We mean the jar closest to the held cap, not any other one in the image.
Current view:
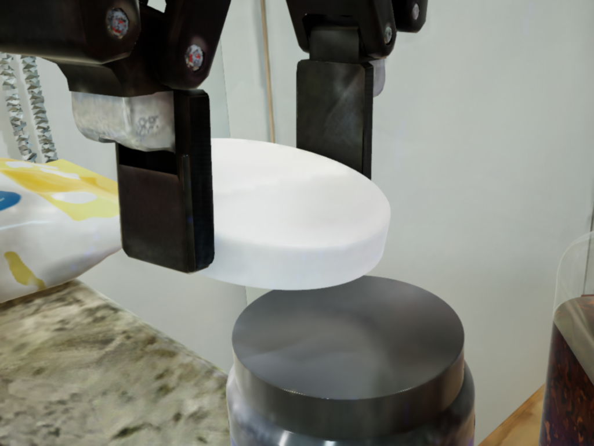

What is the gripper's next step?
Tilt the held cap's top 13° left and 2° to the far side, pivoting on its leading end. Move the held cap 21 mm right and 15 mm to the near side. Then push it straight on.
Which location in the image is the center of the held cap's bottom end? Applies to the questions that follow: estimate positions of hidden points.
(258, 223)
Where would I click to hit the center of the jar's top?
(346, 326)
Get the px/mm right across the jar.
4.0
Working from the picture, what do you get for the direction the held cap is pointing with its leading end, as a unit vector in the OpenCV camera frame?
[-0.17, 0.89, 0.42]
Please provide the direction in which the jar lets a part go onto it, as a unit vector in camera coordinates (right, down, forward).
[0.06, 0.92, 0.40]
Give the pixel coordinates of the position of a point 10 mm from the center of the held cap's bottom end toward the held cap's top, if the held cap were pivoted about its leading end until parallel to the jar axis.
(255, 187)
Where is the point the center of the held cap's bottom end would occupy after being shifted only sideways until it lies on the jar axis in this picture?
(343, 243)
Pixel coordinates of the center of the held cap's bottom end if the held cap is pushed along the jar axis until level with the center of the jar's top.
(265, 301)
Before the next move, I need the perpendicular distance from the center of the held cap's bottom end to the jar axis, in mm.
26 mm
